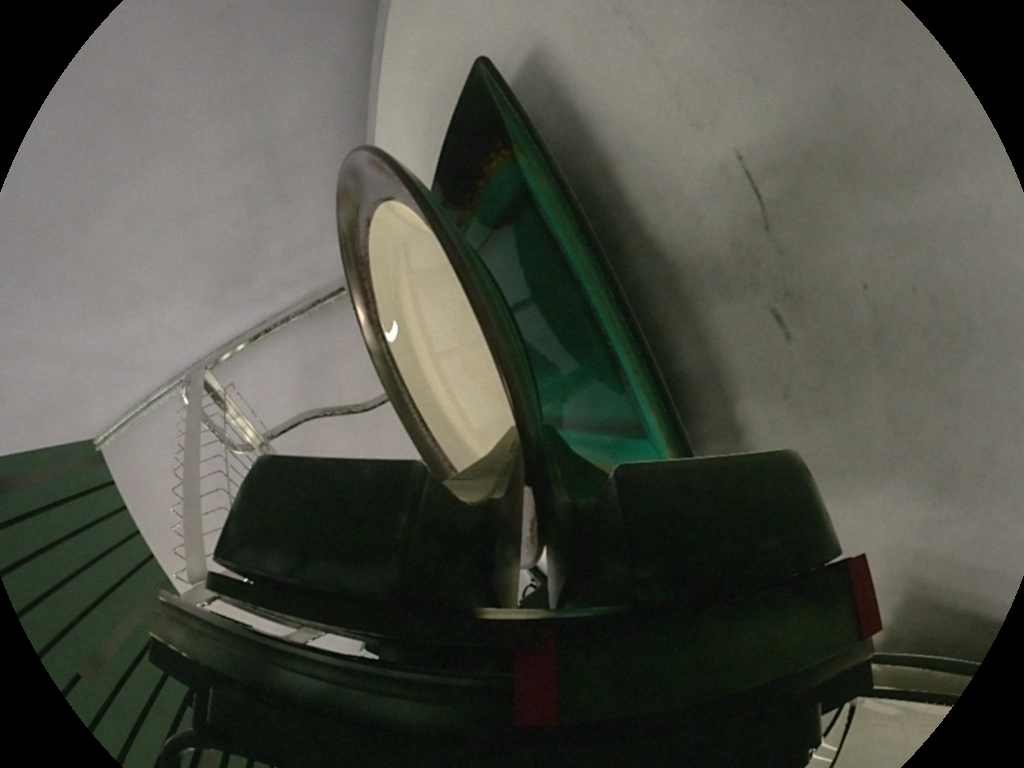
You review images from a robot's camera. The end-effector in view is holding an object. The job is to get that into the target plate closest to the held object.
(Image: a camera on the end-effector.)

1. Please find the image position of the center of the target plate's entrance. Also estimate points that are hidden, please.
(519, 354)
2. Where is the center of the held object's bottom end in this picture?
(458, 352)
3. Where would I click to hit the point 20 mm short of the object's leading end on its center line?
(425, 366)
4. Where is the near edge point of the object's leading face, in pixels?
(516, 315)
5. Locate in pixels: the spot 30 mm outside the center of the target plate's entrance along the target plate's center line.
(472, 379)
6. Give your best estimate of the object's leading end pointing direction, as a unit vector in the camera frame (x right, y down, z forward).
[0.82, -0.40, 0.42]
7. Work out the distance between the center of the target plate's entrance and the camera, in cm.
20.7 cm
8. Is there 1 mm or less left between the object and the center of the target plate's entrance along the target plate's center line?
No
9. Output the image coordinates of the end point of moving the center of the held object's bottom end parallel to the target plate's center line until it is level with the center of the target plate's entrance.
(502, 330)
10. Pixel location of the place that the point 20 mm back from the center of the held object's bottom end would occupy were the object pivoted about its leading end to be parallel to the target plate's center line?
(425, 368)
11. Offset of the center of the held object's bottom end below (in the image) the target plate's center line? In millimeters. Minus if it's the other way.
-16
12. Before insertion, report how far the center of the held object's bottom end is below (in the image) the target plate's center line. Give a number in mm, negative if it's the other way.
-16
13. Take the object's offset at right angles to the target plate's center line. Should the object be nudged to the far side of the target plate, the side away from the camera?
No
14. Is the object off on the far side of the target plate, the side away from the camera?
Yes
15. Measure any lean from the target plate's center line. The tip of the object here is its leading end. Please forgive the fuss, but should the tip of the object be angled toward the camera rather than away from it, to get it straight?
Yes
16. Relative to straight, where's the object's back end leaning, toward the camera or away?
It's leaning toward the camera.
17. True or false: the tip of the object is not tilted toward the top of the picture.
True
